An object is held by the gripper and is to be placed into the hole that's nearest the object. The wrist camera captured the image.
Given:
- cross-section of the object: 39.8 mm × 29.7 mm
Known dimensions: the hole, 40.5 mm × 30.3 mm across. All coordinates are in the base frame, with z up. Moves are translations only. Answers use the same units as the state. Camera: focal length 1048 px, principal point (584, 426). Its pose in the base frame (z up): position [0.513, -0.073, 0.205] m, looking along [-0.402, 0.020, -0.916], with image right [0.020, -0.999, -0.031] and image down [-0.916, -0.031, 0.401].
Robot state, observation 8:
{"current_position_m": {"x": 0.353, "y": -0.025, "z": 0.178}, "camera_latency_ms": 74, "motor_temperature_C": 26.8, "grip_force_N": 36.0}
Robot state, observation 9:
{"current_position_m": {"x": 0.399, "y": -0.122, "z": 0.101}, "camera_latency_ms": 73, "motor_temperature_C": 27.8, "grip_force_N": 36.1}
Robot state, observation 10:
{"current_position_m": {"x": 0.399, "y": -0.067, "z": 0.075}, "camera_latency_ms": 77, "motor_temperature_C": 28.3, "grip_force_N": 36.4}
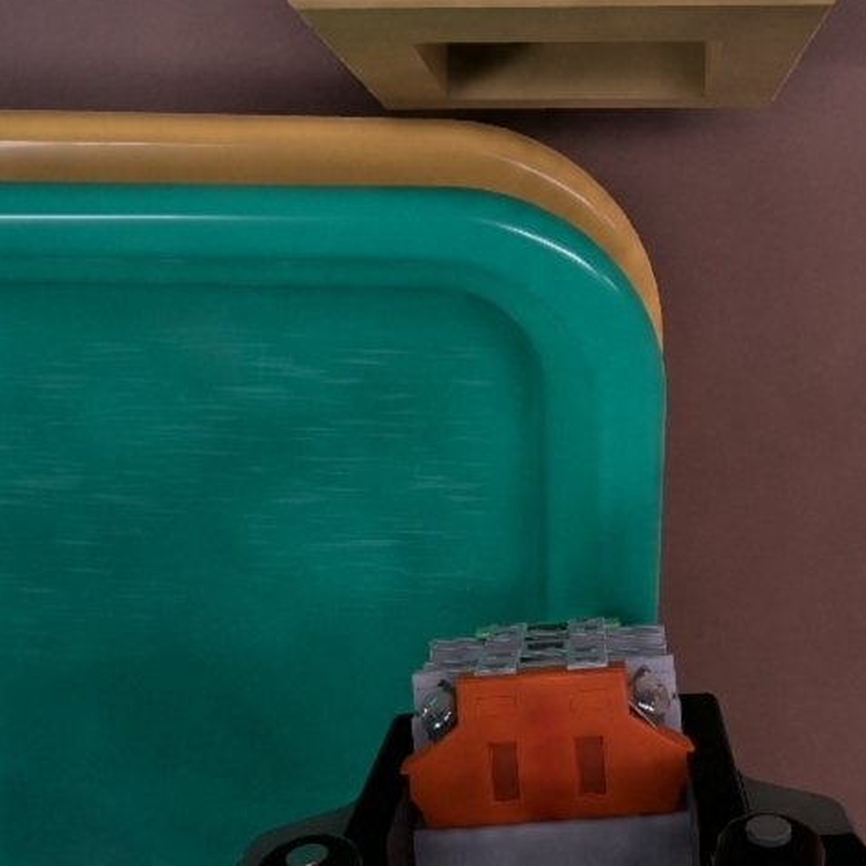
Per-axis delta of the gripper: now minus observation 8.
{"x": 0.046, "y": -0.042, "z": -0.103}
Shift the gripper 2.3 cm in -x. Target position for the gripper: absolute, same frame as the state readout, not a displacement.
{"x": 0.376, "y": -0.067, "z": 0.075}
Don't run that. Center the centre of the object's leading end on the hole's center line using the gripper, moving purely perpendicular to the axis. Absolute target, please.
{"x": 0.398, "y": -0.071, "z": 0.073}
